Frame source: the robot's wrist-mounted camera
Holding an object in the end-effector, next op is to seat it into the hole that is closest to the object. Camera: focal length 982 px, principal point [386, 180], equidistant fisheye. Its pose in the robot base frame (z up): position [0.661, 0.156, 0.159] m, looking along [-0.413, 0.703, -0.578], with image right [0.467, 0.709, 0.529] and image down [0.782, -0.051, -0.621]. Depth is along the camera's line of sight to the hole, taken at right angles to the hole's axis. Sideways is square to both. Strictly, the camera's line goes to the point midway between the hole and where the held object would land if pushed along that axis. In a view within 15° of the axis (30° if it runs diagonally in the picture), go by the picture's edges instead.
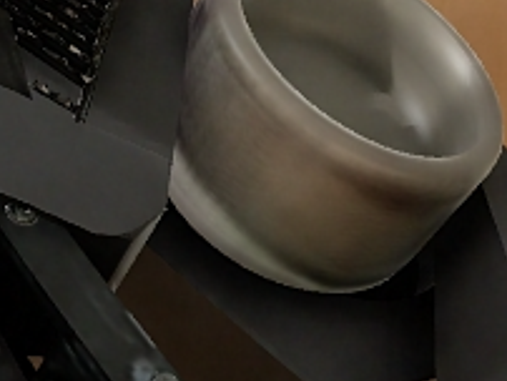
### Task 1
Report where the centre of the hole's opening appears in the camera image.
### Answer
[331, 175]

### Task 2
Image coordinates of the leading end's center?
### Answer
[279, 173]

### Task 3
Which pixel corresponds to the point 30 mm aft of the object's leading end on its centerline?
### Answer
[354, 70]

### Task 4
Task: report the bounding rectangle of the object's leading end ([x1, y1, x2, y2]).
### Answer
[142, 67, 403, 296]

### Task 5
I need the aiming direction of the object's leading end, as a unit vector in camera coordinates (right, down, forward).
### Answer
[-0.52, 0.63, 0.57]

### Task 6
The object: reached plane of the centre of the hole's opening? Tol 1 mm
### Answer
yes

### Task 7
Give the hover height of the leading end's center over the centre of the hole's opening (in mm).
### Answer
1 mm

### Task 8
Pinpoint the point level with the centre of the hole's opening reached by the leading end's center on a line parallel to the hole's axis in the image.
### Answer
[277, 176]

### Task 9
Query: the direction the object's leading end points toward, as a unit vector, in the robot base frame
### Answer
[0.01, 0.00, -1.00]

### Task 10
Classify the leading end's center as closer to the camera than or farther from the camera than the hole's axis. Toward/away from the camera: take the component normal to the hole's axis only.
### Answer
closer

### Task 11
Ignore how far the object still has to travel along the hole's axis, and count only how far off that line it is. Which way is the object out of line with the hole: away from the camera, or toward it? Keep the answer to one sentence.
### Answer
It is out of line toward the camera.

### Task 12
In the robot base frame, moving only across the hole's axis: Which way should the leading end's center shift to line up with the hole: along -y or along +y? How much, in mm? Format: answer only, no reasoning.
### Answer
+y, 14 mm

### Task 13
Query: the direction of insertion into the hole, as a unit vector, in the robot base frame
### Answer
[0.00, 0.00, -1.00]
